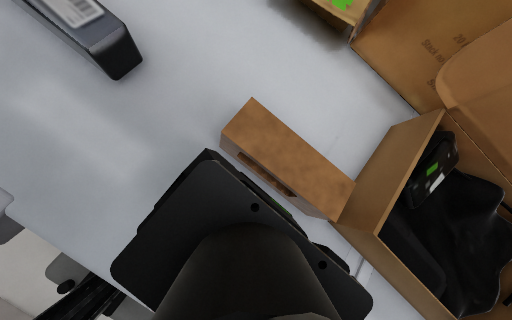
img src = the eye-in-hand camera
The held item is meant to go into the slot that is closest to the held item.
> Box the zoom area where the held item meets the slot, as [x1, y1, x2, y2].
[200, 110, 330, 240]
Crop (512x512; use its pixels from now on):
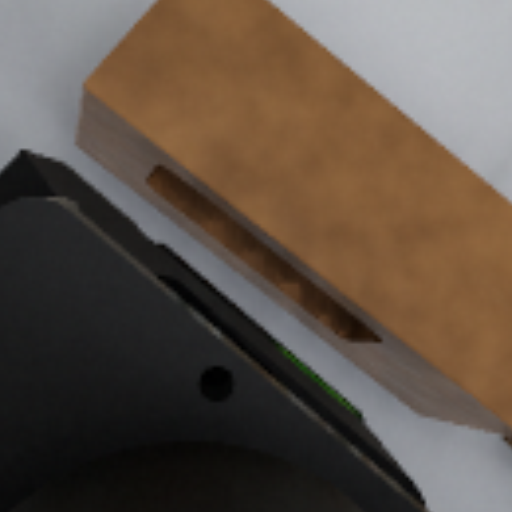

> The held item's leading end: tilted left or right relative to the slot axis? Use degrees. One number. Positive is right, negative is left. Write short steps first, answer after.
Leading end at x=255, y=328
10 mm back along its center line: x=231, y=359
If it were straight, that would be at x=233, y=360
The difference has a component of 2.0 px left
At about 3.92 px/mm, that's 2.0 / 3.92 = 0.5 mm
Its back end leans asin(0.5 / 10) = 3° that way, so its leading end points right
Answer: +3

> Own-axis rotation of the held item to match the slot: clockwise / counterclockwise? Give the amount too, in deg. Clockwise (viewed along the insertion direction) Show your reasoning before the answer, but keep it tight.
Across its leading end, its midline runs from x=154, y=242 to x=354, y=413
Matched to the slot, that would run from x=155, y=241 to x=352, y=413
So it's rolled about 2° counterclockwise
Answer: Clockwise, 2°
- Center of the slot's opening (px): x=259, y=258
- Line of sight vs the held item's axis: 80°
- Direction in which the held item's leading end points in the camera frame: [0.62, -0.73, 0.29]
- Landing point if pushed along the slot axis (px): x=291, y=276
